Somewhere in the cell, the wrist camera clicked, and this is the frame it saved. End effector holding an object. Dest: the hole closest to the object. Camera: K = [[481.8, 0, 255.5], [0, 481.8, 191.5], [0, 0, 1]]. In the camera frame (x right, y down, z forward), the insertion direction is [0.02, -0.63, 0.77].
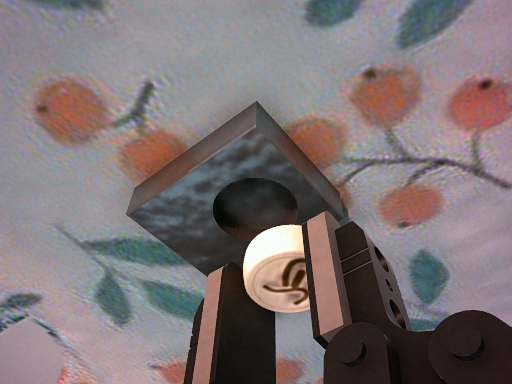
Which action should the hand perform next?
Swing the object's back end 2 deg further from the camera, pivoting on its leading end. Shift the object 9.9 mm to the left and 5.1 mm further from the camera. Then slide it straight in.

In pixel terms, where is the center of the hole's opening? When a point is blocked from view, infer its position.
[255, 211]

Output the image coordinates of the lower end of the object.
[289, 256]

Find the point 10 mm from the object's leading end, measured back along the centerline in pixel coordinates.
[291, 283]

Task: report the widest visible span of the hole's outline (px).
85

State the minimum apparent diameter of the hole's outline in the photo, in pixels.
64

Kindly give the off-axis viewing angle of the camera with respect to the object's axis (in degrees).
45

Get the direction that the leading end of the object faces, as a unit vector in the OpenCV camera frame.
[0.00, -0.60, 0.80]

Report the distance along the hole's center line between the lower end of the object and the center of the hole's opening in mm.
24.9 mm

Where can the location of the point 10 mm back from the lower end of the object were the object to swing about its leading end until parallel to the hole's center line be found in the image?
[290, 285]
